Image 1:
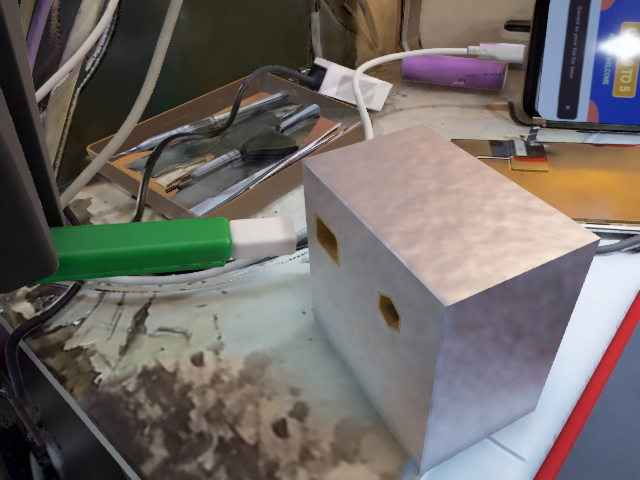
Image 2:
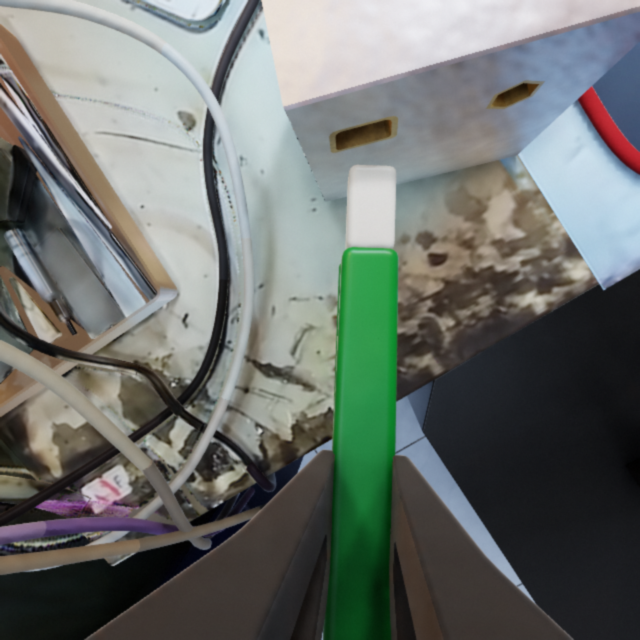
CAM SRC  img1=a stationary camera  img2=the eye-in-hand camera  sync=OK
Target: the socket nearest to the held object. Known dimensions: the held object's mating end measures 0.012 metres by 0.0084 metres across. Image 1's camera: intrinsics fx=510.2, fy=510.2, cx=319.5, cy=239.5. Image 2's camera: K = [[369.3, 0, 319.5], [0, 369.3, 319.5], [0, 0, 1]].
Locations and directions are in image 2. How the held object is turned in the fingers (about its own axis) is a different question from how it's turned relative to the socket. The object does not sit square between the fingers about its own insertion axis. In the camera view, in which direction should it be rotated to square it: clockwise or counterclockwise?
Counterclockwise
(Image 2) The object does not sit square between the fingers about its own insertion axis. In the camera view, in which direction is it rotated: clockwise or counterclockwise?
Clockwise
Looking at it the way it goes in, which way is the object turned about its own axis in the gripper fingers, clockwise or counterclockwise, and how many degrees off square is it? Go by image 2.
7° clockwise
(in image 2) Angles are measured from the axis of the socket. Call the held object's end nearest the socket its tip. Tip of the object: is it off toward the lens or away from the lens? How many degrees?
Away from the lens, 9°
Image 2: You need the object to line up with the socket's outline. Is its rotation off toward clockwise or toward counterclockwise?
It's off toward clockwise.
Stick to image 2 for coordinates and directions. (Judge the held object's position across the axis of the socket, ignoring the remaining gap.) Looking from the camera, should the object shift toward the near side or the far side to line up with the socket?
Far side
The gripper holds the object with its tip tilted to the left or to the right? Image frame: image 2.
The tip is tilted to the right.
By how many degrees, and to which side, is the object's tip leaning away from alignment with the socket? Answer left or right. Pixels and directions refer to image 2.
12 degrees, right
